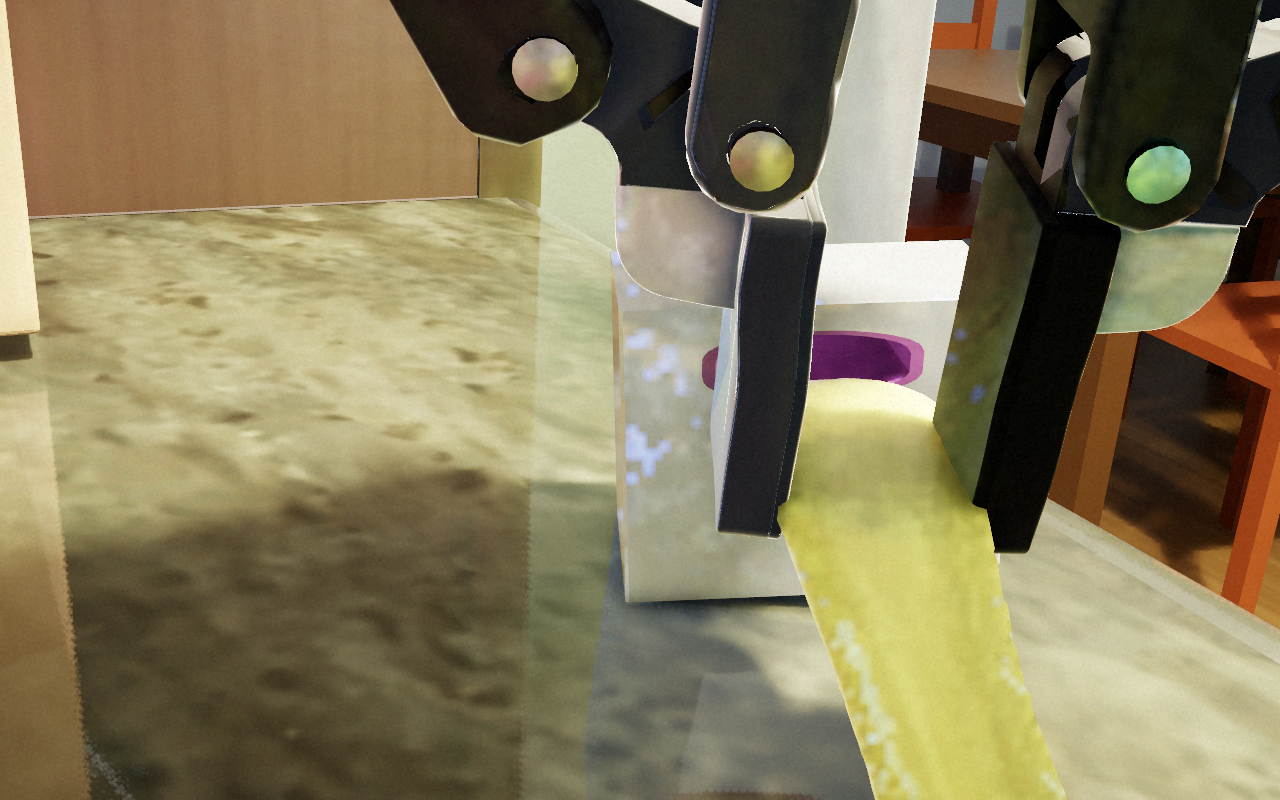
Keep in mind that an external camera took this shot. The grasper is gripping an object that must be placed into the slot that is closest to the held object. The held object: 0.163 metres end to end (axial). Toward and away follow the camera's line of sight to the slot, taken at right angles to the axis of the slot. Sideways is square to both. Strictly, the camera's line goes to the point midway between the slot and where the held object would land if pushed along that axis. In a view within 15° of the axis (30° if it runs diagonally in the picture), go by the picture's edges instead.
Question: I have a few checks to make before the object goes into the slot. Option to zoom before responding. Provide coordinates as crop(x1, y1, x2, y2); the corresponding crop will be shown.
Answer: crop(510, 110, 1200, 800)
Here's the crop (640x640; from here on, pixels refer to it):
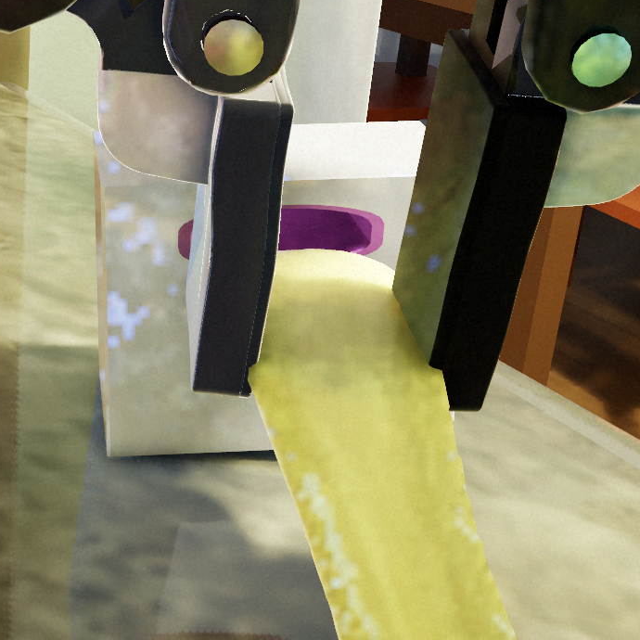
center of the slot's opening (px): (281, 236)

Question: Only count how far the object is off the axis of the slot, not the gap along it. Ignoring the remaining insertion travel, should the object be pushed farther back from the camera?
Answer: Yes.

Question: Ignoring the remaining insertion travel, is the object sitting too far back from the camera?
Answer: No.

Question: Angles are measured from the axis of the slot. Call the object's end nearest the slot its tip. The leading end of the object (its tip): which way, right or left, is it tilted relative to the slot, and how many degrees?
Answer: Right, 2°
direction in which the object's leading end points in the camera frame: [-0.01, -0.34, 0.94]
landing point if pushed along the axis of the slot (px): (280, 215)
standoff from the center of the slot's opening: 17 mm
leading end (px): (302, 255)

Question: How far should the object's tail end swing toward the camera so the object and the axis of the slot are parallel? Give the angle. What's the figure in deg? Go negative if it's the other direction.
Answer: -3
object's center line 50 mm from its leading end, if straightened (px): (399, 431)
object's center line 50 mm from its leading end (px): (375, 421)
